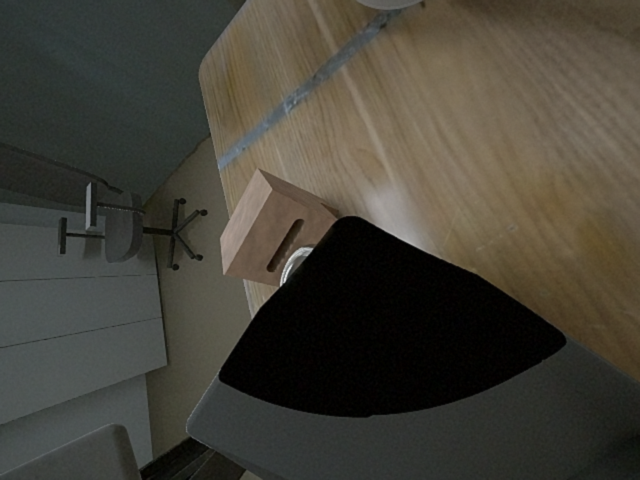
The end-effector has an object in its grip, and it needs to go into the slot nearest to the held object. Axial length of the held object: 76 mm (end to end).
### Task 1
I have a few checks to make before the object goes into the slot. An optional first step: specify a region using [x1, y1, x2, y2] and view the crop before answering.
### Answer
[240, 200, 370, 330]
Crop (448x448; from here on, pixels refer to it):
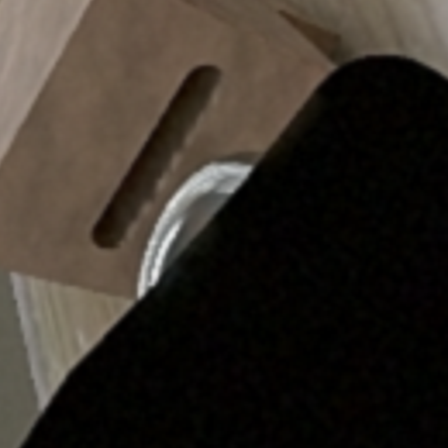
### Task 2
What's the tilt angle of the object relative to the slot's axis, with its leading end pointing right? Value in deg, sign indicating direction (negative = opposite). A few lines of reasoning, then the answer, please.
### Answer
Leading end at (179, 201)
10 mm back along its center line: (203, 241)
If it were straight, that would be at (198, 237)
The difference has a component of 3.6 px right
At about 6.45 px/mm, that's 3.6 / 6.45 = 0.6 mm
Its back end leans asin(0.6 / 10) = 3° that way, so its leading end points left
Answer: -3
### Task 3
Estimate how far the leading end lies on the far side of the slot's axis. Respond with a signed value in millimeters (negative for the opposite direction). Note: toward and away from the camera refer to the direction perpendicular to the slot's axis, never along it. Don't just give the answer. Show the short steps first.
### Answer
Leading end at (179, 201), slot at (157, 161)
Gap along the axis ≈ 19.3 mm
Pushed straight in, it lands at (148, 143)
Its miss has a component of 19.4 px to the near side
Scale that way ≈ 4.37 px/mm
Offset = 19.4 / 4.37 = 4.4 mm
Answer: -4.4
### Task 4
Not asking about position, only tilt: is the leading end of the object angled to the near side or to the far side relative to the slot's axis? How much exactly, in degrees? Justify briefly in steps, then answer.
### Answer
Leading end at (179, 201)
10 mm back along its center line: (203, 241)
If it were straight, that would be at (198, 237)
The difference has a component of 6.1 px to the far side
At about 4.73 px/mm, that's 6.1 / 4.73 = 1.3 mm
Its back end leans asin(1.3 / 10) = 7° that way, so its leading end points to the near side
Answer: 7° to the near side
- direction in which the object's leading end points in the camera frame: [-0.47, -0.56, 0.68]
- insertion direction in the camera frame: [-0.39, -0.49, 0.78]
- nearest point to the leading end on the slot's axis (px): (188, 219)
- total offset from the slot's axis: 4.4 mm
